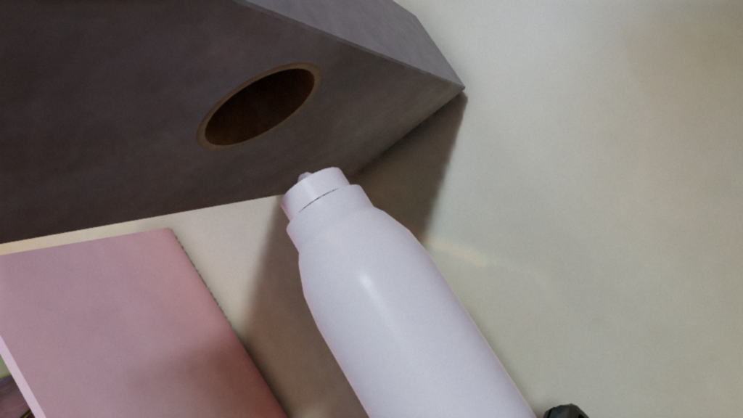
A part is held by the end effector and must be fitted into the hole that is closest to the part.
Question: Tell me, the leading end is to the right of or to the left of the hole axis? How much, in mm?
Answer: 0.1 mm left
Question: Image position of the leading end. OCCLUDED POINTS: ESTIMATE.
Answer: (302, 174)
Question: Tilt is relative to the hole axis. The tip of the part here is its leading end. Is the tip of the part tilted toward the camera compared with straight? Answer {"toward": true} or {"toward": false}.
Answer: {"toward": false}
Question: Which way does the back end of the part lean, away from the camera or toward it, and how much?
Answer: Toward the camera, 6 degrees.
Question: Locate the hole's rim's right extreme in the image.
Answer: (314, 77)
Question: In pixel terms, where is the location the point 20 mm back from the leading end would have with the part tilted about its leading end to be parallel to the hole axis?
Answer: (360, 265)
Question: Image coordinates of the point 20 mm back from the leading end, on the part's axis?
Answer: (358, 265)
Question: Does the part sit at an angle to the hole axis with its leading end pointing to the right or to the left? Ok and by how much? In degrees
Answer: 1° right
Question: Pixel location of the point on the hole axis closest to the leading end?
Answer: (303, 173)
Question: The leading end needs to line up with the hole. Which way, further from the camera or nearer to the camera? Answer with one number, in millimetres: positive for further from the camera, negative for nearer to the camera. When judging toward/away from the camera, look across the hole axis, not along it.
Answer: 0.2
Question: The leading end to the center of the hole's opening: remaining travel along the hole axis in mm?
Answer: 14.8 mm
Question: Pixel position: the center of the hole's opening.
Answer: (261, 109)
